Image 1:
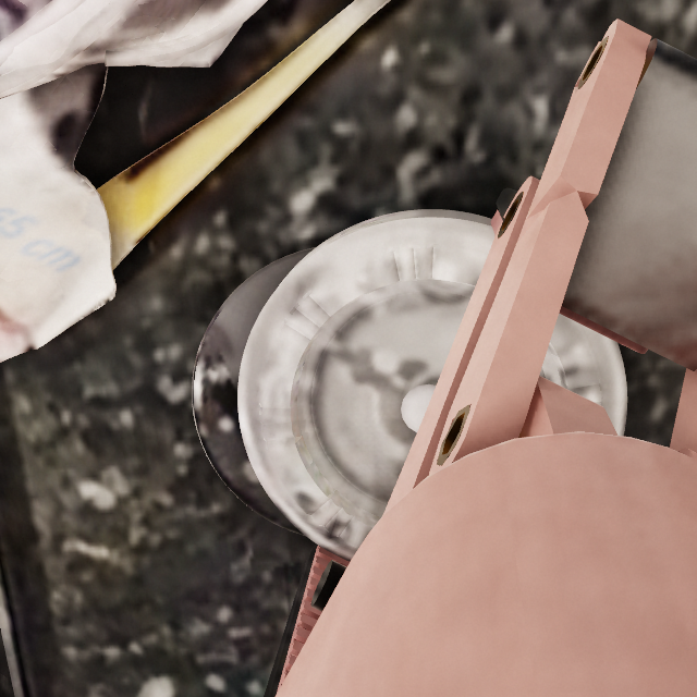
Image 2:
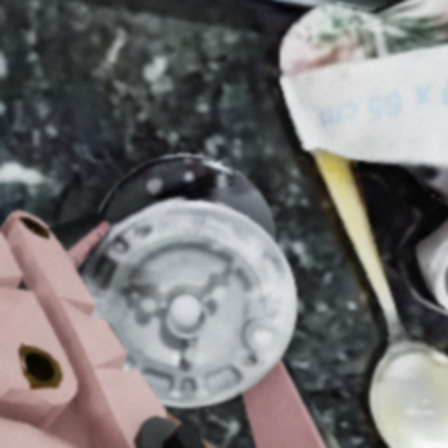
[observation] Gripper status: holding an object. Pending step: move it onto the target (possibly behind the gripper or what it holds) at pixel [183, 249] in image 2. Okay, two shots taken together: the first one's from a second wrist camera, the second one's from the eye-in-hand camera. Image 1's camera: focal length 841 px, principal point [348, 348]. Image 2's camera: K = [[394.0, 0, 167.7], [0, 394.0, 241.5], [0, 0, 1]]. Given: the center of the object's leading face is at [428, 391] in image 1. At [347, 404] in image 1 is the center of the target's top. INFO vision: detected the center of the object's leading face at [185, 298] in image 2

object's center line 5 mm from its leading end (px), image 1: [428, 399]
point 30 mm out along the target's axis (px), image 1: [342, 459]
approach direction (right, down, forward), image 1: [0.03, -0.28, 0.96]
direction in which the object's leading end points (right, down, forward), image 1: [0.09, -0.30, 0.95]
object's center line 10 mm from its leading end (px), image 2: [185, 308]
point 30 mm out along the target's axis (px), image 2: [185, 279]
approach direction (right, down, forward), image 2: [0.02, -0.29, 0.96]
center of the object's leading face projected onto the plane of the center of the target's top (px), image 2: [184, 293]
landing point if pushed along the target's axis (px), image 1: [426, 384]
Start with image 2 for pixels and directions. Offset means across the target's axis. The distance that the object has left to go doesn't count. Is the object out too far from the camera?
Yes
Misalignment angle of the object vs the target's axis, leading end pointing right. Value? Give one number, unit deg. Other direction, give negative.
0
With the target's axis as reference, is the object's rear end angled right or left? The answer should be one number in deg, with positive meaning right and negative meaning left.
0
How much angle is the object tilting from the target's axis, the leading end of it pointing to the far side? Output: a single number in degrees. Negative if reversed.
4
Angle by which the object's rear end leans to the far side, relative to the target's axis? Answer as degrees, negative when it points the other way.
-4
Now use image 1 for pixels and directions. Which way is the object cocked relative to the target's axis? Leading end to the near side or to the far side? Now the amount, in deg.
near side, 1 degree
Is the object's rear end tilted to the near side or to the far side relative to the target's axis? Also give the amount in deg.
far side, 1 degree
